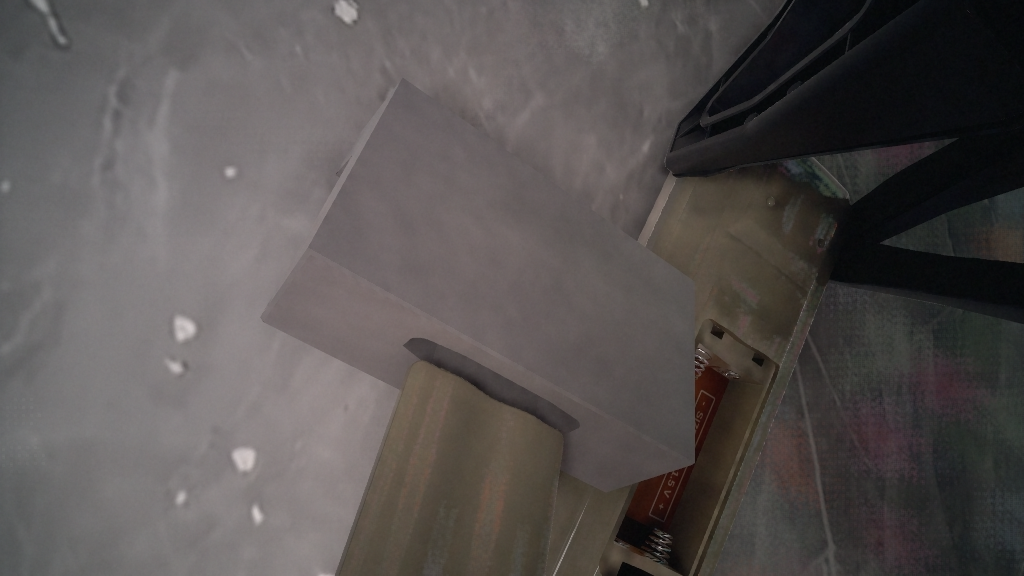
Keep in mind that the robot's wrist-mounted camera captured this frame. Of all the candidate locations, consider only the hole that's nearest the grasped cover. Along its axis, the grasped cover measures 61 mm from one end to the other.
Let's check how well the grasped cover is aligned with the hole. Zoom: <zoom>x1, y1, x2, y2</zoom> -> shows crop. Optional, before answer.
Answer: <zoom>310, 256, 630, 576</zoom>
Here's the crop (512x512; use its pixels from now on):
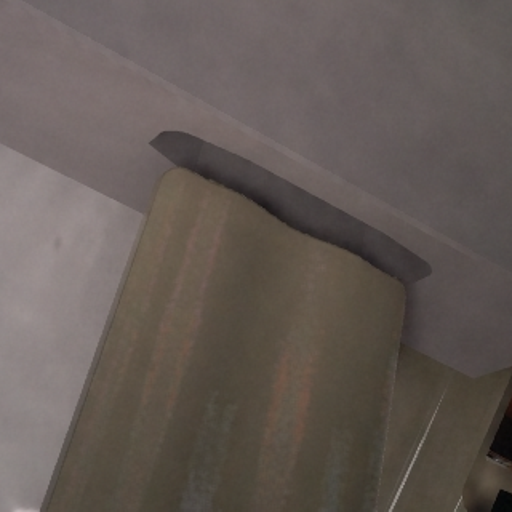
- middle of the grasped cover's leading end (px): (293, 216)
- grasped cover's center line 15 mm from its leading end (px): (253, 388)
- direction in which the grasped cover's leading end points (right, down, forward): [0.18, -0.75, 0.64]
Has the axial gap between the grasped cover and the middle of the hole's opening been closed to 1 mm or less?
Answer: yes
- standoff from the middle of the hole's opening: 0.5 mm
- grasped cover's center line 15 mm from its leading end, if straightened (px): (252, 388)
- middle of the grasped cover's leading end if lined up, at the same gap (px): (297, 215)
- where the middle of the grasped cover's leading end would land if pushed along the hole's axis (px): (294, 211)
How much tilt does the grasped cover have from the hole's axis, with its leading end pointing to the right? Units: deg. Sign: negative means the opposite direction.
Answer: 0
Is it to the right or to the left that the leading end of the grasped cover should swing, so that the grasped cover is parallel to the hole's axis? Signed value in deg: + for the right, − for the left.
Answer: 0
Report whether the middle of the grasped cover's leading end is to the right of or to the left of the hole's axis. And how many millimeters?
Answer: 0.3 mm left
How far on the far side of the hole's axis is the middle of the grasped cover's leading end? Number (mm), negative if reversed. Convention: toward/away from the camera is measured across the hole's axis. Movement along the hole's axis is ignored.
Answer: +0.3
